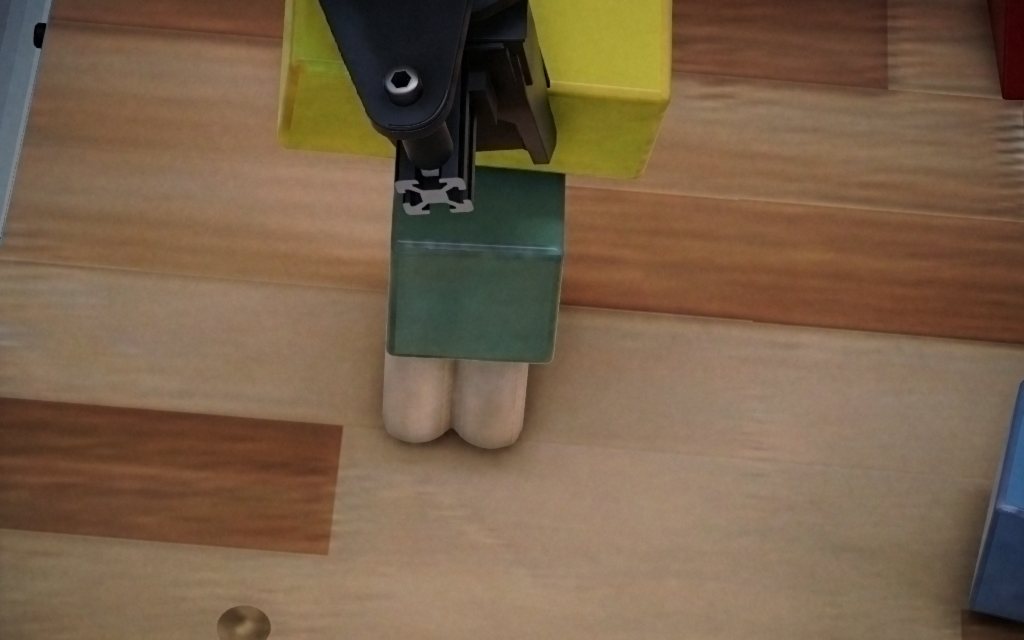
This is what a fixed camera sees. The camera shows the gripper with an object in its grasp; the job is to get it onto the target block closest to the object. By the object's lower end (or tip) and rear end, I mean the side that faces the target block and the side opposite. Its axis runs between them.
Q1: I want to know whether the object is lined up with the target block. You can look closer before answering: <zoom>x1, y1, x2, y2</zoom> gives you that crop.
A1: <zoom>200, 0, 760, 560</zoom>
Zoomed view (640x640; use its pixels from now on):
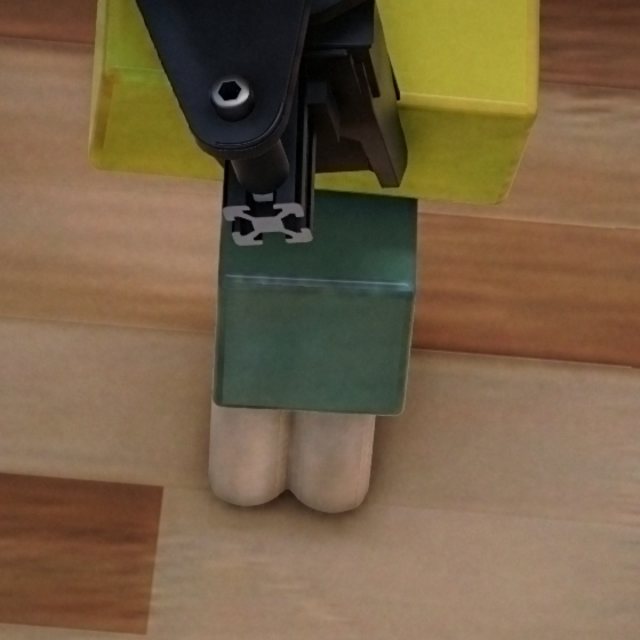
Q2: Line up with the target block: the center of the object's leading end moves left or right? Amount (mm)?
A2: right, 3.9 mm
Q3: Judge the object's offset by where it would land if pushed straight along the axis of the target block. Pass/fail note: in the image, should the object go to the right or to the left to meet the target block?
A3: To the right
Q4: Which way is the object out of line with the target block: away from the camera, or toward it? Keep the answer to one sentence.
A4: It is out of line away from the camera.
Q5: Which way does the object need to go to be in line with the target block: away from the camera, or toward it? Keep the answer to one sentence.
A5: It needs to go toward the camera.
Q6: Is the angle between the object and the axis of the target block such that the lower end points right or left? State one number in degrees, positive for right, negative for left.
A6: -5
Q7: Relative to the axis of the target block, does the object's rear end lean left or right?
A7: right
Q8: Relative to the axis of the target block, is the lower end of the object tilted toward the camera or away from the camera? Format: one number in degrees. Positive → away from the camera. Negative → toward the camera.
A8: 15
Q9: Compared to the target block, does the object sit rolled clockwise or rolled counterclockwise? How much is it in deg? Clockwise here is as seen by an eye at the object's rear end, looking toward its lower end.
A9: counterclockwise, 1 degree
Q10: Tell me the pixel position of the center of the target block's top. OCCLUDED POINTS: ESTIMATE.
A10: (320, 209)
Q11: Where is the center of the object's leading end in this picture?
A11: (300, 104)
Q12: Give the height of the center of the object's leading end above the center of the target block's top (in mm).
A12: 6.8 mm
